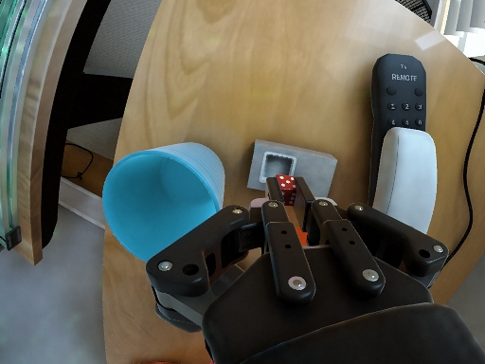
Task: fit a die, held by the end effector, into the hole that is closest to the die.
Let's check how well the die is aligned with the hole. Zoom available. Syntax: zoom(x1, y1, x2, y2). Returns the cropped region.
zoom(240, 120, 340, 220)
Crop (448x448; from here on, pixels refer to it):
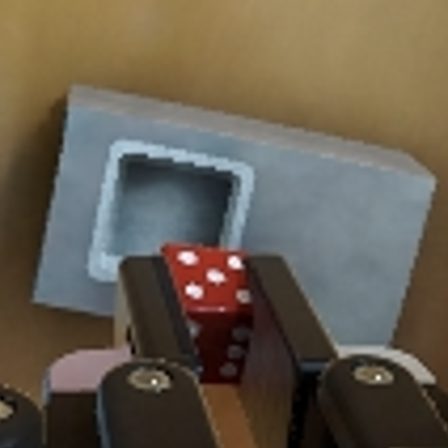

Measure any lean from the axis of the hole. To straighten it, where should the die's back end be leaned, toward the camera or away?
It should be leaned toward the camera.

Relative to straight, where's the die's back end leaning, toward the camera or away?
It's leaning away from the camera.

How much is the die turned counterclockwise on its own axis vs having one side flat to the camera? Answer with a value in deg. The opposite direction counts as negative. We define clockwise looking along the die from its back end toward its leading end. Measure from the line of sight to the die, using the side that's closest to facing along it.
-22

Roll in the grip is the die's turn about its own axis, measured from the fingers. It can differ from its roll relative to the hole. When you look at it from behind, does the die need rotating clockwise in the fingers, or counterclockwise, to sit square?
counterclockwise

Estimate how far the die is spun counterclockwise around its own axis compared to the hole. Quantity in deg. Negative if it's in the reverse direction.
+2

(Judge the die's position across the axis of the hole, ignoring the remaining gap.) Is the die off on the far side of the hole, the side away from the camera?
Yes

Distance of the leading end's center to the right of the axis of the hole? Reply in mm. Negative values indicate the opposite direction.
+2

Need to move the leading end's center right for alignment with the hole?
no

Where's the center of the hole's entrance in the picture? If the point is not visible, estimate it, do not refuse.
(170, 222)

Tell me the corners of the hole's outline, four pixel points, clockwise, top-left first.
(121, 150), (244, 174), (216, 291), (98, 268)

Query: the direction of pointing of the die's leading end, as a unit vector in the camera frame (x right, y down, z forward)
[0.00, -0.64, 0.77]

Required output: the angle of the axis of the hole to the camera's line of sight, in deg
16

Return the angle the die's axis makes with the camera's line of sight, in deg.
41

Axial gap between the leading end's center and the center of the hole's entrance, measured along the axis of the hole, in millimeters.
Unclear from this far: about 10 to 30 mm. A closer look would help.

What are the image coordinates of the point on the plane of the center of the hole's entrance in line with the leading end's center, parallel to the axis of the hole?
(190, 248)

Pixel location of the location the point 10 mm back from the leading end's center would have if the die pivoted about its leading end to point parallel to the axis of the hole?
(202, 304)

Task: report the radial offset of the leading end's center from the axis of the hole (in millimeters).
6
